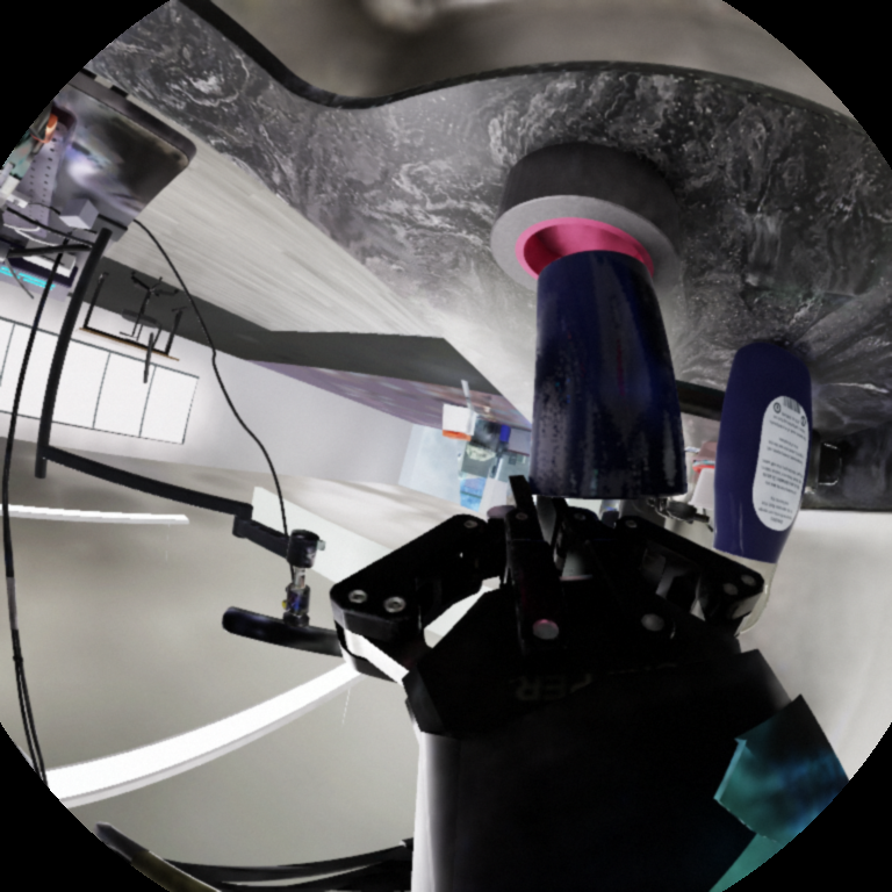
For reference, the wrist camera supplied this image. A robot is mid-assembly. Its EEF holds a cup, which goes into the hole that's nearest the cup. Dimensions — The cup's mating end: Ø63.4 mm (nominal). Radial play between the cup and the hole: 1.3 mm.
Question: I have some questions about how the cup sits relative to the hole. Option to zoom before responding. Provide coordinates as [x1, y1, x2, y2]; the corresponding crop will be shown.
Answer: [360, 110, 770, 520]
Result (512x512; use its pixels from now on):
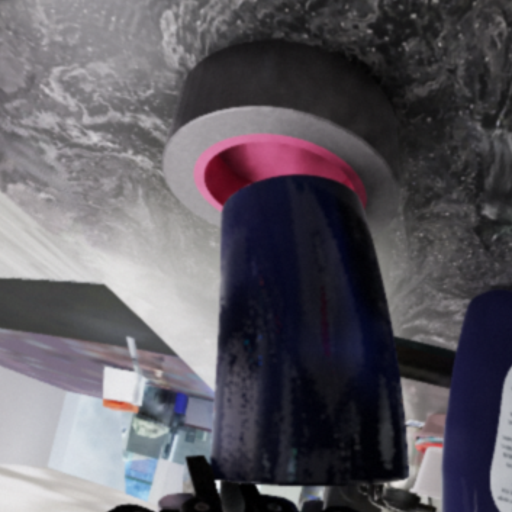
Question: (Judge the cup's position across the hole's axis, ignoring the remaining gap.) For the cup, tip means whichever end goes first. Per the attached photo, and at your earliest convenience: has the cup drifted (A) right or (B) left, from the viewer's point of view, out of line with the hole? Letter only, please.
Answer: A
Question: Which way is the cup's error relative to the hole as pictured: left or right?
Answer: Right
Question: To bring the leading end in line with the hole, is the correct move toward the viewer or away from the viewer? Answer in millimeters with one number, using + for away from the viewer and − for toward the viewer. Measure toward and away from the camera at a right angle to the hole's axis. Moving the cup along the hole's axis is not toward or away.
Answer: +1.9
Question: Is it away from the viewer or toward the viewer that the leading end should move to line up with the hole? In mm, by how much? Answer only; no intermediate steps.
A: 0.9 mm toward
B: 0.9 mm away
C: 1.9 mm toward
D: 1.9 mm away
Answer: D
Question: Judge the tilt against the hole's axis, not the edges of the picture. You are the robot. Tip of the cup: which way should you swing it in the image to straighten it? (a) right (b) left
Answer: a
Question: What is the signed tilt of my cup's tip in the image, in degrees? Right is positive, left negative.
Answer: -14°
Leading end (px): x=291, y=210
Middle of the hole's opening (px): x=279, y=191
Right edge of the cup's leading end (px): x=359, y=211
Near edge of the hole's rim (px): x=283, y=143
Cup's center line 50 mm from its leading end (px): x=304, y=326
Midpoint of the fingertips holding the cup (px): x=209, y=481
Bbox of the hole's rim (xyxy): [204, 141, 355, 230]
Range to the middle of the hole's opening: 20.4 cm
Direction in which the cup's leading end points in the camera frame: [0.01, -1.00, 0.05]
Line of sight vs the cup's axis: 61°
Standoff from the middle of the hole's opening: 9.9 mm
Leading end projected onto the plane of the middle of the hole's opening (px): x=294, y=191
